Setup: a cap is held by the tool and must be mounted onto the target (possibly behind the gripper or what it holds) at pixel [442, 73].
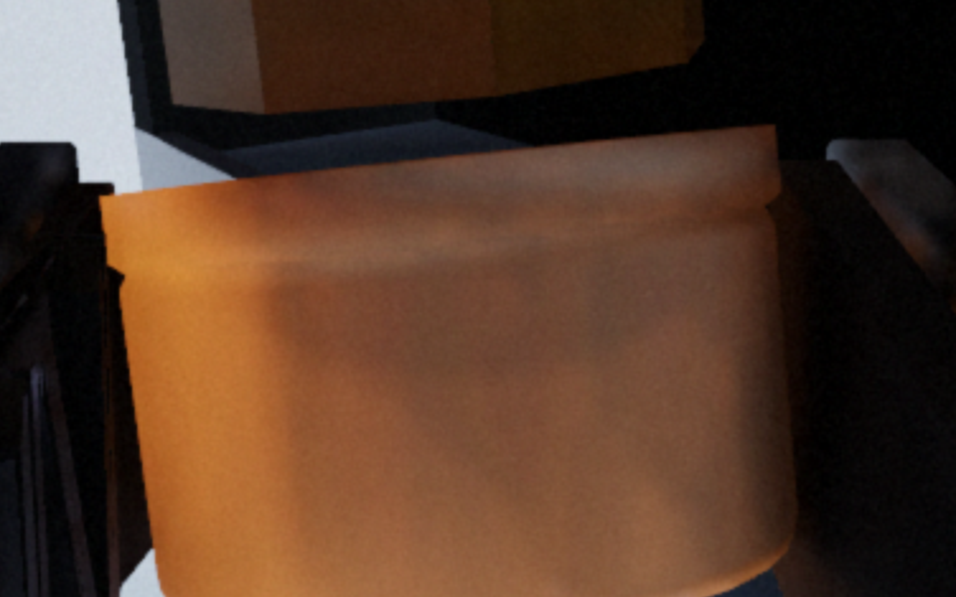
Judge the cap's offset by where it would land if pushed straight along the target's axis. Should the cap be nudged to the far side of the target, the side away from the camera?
Yes

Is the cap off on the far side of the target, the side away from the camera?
No

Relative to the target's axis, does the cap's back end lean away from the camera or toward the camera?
Toward

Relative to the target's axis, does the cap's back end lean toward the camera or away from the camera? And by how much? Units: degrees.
9.6° toward

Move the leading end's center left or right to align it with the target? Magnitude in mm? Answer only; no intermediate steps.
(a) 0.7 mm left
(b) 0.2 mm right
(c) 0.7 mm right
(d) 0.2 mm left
c

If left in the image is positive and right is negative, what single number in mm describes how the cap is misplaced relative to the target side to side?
+0.7 mm

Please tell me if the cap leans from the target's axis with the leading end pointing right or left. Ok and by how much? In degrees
0.4° left

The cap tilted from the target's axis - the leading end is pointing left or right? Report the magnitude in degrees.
0.4° left
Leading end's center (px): [435, 162]
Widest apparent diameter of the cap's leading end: 678 px
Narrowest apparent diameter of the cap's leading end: 14 px
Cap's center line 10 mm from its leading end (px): [458, 374]
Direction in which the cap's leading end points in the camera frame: [-0.11, -0.99, -0.06]
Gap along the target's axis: 3.8 mm
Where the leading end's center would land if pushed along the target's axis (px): [427, 81]
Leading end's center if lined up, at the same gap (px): [450, 151]
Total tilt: 9.6°
